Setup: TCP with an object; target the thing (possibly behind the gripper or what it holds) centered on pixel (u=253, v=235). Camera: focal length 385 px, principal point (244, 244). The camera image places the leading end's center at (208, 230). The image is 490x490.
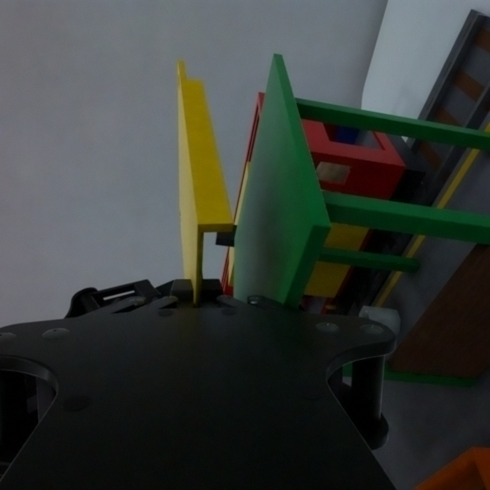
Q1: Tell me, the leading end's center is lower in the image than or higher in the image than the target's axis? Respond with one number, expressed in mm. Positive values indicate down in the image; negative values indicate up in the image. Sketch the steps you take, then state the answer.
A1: Leading end at (208, 230), target at (253, 235)
Gap along the axis ≈ 23.9 mm
Pushed straight on, it lands at (260, 237)
Its miss has a component of 1.7 px down in the image
Scale that way ≈ 2.05 px/mm
Offset = 1.7 / 2.05 = 0.8 mm
Answer: 0.8
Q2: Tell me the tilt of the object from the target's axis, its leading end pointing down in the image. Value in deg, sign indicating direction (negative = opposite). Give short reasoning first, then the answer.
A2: Leading end at (208, 230)
10 mm back along its center line: (186, 231)
If it were straight, that would be at (186, 227)
The difference has a component of 3.6 px down in the image
At about 2.23 px/mm, that's 3.6 / 2.23 = 1.6 mm
Its back end leans asin(1.6 / 10) = 9° that way, so its leading end points up in the image
Answer: -9
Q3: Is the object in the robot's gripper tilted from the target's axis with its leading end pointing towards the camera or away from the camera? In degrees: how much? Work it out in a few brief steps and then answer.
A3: If it were straight, the object would be seen about 89° from end-on
It's seen about 84° from end-on
Its back end leans 89 - 84 = 5° towards the camera, so its leading end points away from the camera
Answer: 5° away
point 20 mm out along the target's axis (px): (215, 230)
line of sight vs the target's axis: 82°
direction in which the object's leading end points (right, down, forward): [0.98, -0.04, 0.19]
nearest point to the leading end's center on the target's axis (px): (207, 229)
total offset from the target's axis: 21.9 mm
